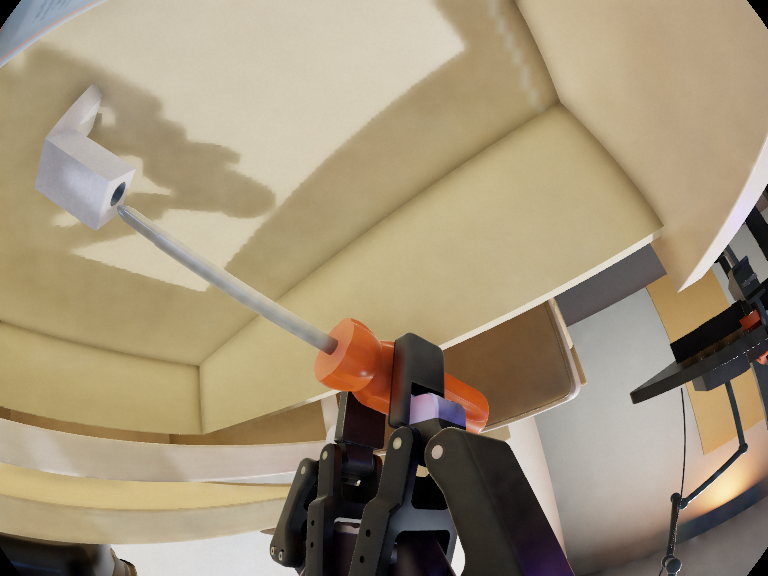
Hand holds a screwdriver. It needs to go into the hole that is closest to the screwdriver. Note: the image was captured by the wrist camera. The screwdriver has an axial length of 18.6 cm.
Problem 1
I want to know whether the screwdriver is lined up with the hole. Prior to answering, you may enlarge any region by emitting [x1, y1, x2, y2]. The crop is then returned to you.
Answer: [70, 170, 180, 280]
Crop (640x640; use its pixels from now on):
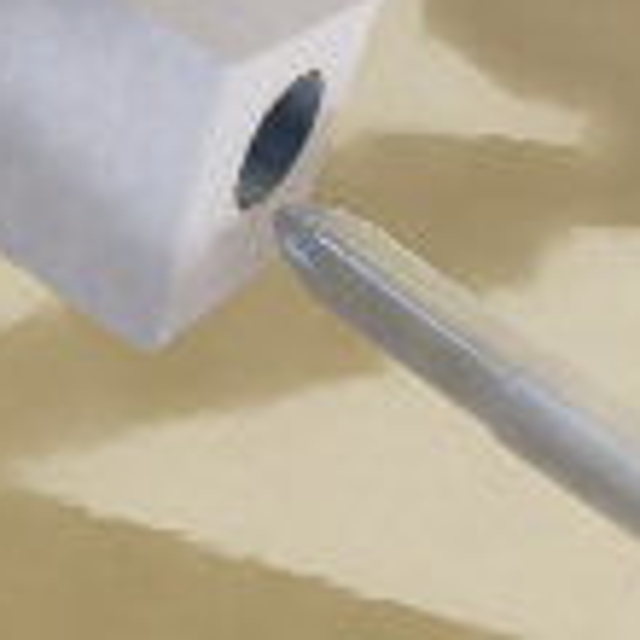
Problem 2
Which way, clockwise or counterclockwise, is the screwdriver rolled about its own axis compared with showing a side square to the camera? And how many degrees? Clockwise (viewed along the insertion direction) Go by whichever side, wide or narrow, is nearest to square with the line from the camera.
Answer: Unclear from this view: somewhere between 25.0° counterclockwise and 54.0° counterclockwise. I'd look again from closer, or from another side.
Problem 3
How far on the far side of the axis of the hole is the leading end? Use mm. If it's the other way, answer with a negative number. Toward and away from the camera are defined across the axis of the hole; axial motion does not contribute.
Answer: -2.1
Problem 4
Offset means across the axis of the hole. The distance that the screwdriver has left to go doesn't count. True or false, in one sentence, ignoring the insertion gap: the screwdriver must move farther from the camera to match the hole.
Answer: True, it must move farther from the camera.
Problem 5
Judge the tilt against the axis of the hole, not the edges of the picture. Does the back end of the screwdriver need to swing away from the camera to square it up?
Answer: Yes
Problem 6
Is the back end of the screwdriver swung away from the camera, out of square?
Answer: No
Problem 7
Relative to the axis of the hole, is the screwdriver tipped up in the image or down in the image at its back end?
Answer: down
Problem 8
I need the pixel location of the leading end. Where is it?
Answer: [277, 213]
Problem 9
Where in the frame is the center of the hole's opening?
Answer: [279, 140]
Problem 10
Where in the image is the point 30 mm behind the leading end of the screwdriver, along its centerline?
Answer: [624, 464]
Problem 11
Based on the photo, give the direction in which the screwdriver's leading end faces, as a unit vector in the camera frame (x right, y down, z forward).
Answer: [-0.76, -0.52, -0.39]
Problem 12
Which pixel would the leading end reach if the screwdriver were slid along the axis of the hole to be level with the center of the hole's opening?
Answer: [239, 188]
